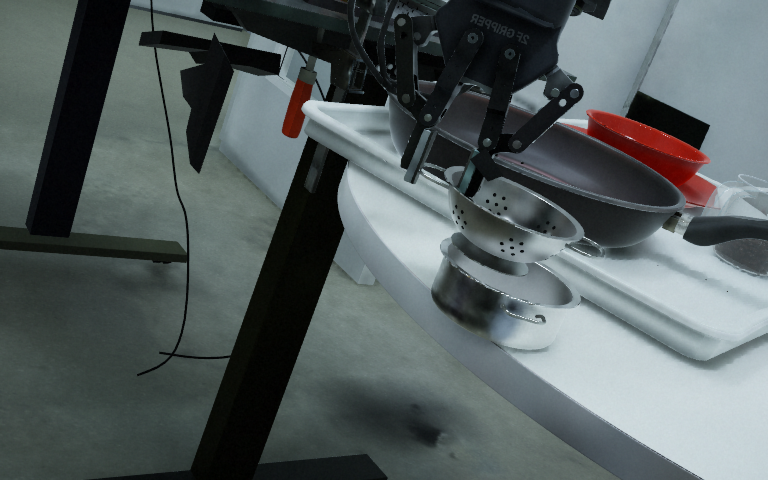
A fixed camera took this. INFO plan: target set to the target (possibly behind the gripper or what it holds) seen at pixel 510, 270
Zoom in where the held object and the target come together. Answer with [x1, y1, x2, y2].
[320, 130, 590, 400]
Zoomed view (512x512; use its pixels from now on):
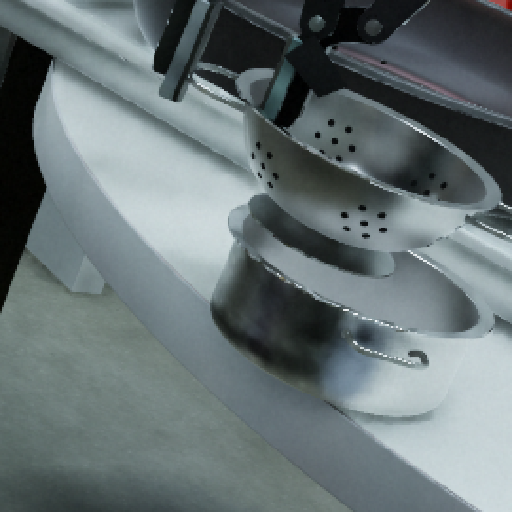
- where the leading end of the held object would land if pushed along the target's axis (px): (316, 248)
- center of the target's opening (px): (361, 267)
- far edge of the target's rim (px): (374, 233)

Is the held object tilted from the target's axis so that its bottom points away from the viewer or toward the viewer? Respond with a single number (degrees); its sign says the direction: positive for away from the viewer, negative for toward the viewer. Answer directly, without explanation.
0
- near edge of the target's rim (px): (346, 305)
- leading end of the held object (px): (321, 236)
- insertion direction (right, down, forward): [-0.34, 0.89, 0.31]
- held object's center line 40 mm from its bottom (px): (369, 137)
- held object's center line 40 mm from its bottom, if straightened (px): (363, 134)
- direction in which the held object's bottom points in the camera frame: [-0.38, 0.86, 0.33]

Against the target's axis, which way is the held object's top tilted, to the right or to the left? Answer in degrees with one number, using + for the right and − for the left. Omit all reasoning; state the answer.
3

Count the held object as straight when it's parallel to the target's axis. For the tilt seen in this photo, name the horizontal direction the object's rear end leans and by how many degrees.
Right, 3°
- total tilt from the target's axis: 3°
